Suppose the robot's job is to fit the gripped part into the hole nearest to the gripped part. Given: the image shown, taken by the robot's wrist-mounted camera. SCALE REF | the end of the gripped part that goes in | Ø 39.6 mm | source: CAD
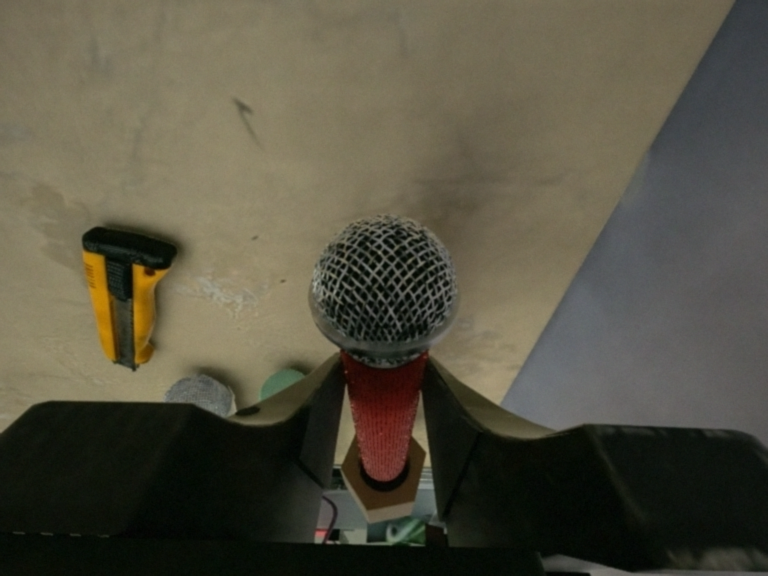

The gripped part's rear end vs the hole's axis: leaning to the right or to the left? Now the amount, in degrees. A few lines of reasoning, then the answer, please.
Leading end at [383, 455]
50 mm back along its center line: [383, 436]
If it were straight, that would be at [383, 432]
The difference has a component of 0.2 px to the right
At about 1.35 px/mm, that's 0.2 / 1.35 = 0.1 mm
Its rear end leans asin(0.1 / 50) = 0° that way
=> 0°
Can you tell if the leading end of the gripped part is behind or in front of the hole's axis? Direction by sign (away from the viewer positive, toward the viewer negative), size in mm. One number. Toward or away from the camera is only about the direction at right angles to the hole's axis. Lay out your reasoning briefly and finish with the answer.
Leading end at [383, 455], hole at [384, 460]
Gap along the axis ≈ 2.4 mm
Pushed straight in, it lands at [383, 456]
Its miss has a component of 3.9 px away from the viewer
Scale that way ≈ 1.29 px/mm
Offset = 3.9 / 1.29 = 3.0 mm
=> 3.0
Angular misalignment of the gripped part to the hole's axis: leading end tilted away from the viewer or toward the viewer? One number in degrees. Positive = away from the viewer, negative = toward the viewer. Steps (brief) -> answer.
If it were straight, the gripped part would be seen about 17° from end-on
It's seen about 14° from end-on
Its rear end leans 17 - 14 = 3° toward the viewer, so its leading end points away from the viewer
=> 3
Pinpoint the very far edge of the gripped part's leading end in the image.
[383, 432]
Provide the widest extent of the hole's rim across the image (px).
59
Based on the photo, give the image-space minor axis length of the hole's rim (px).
52
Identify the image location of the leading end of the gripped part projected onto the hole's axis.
[384, 459]
